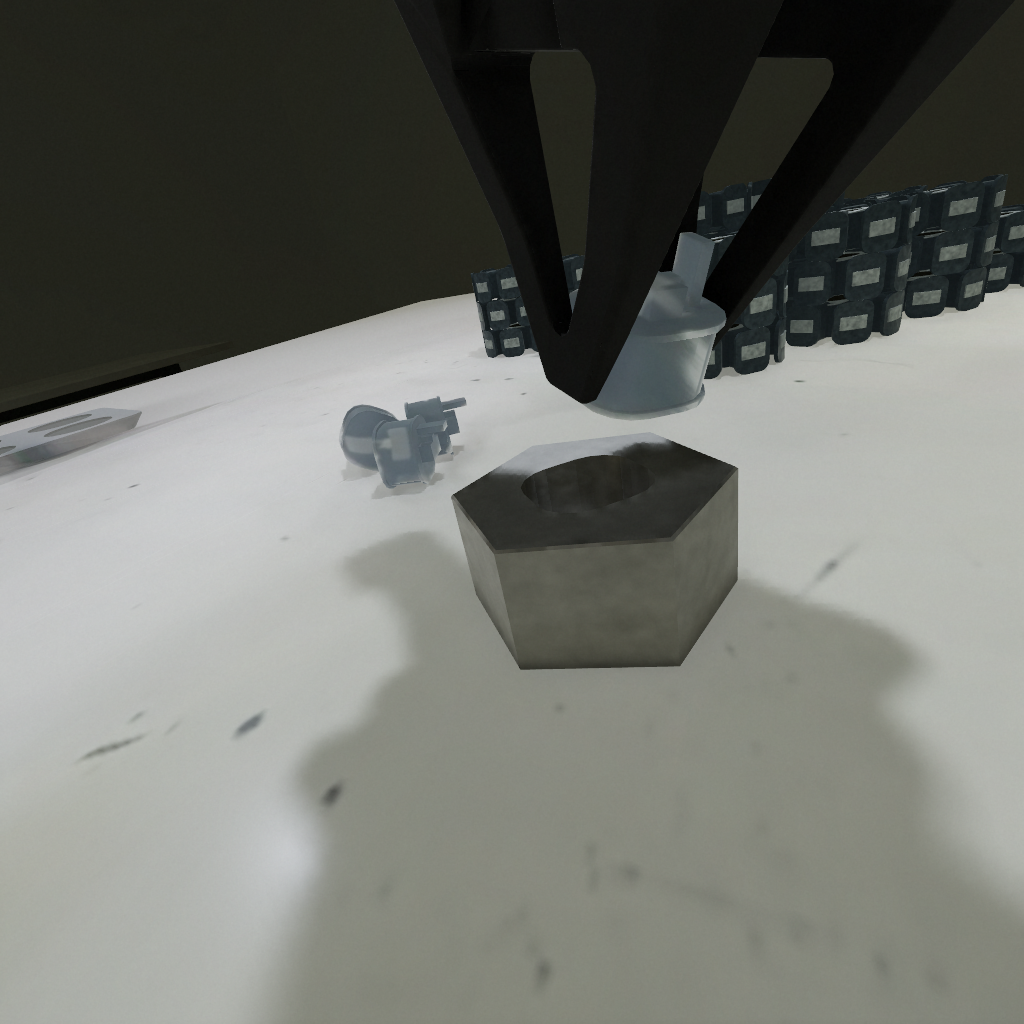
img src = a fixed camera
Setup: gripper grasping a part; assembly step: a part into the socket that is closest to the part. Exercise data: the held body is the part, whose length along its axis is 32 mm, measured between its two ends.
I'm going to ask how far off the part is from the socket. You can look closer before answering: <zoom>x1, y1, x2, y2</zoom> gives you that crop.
<zoom>490, 220, 890, 620</zoom>
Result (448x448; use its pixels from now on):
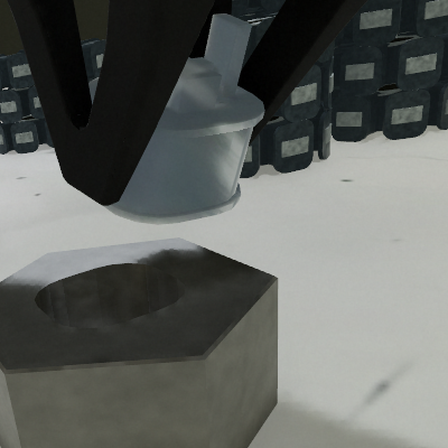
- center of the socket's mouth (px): (107, 292)
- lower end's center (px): (157, 184)
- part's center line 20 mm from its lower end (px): (174, 91)
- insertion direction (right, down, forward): [0.18, 0.88, 0.44]
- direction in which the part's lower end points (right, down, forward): [-0.02, 0.75, 0.66]
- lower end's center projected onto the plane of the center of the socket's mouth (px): (166, 288)
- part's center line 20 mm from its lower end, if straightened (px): (149, 87)

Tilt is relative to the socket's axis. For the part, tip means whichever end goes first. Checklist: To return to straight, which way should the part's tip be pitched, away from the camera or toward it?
The tip should be pitched 14° toward the camera.

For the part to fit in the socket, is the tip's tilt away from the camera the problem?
Yes

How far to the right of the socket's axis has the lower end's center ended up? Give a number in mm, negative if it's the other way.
14

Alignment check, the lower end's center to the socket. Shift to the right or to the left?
left

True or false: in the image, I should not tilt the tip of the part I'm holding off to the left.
True

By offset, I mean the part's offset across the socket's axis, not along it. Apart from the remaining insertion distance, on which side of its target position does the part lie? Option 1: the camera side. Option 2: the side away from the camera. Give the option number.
1

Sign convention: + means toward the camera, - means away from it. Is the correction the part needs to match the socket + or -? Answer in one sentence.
The correction is -.
